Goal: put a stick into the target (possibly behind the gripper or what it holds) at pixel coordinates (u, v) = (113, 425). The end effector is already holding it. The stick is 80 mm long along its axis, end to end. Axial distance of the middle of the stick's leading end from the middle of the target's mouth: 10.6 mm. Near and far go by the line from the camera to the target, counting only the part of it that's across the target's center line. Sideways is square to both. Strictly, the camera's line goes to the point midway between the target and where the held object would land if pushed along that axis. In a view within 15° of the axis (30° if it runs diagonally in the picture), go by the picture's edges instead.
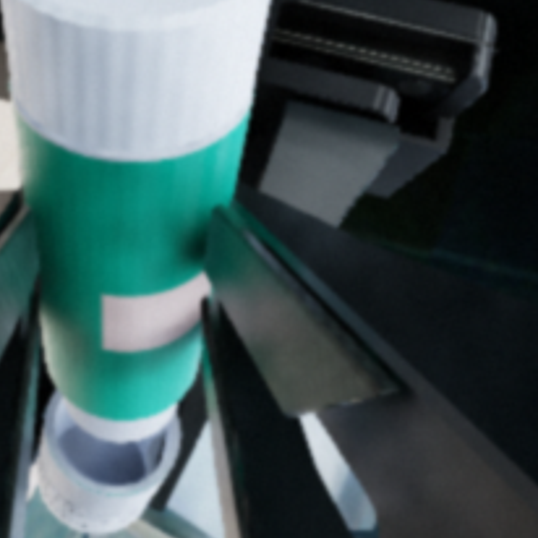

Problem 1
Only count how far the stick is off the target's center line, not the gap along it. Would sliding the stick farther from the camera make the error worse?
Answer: Yes
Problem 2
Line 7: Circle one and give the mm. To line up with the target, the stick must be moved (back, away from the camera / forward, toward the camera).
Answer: Forward, toward the camera, 3 mm
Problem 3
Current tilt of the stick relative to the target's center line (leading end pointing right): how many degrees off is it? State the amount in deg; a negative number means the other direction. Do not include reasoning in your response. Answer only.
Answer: 8
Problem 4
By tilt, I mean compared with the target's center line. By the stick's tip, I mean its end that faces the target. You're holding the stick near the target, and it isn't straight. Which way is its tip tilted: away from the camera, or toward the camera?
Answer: toward
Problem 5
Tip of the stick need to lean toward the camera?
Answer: No
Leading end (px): (120, 386)
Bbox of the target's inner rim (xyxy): [54, 370, 172, 486]
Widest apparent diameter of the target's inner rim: 121 px
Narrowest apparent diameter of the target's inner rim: 113 px
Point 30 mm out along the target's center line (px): (141, 354)
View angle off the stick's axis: 27°
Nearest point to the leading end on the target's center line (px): (121, 403)
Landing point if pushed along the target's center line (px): (112, 409)
